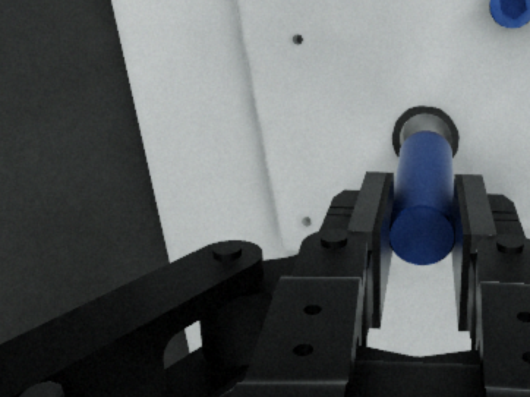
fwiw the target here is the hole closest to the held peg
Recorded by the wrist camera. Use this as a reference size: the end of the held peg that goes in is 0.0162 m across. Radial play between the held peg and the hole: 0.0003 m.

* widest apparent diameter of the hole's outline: 53 px
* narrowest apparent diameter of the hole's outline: 51 px
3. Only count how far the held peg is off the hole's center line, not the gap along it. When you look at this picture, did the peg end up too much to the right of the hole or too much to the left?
right
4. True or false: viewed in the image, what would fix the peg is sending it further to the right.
False
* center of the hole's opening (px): (425, 139)
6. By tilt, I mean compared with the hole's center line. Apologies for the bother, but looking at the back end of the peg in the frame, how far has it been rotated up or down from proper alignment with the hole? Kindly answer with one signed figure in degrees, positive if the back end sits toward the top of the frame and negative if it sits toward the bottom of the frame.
-11°
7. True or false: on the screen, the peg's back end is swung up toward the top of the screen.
False
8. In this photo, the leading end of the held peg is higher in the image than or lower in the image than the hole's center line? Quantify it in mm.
lower, 2.4 mm
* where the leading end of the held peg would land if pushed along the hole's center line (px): (430, 147)
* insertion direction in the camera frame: [0.14, -0.20, 0.97]
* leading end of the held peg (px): (425, 154)
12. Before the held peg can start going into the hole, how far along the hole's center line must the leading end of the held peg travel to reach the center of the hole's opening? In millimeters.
Can't tell exactly when looking along the axis: about 4 to 26 mm. A look from the side would settle it.
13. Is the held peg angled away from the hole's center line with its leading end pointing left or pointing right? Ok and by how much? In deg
left, 5 degrees
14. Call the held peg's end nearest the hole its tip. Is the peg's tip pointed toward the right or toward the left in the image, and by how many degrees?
Toward the left, 5°
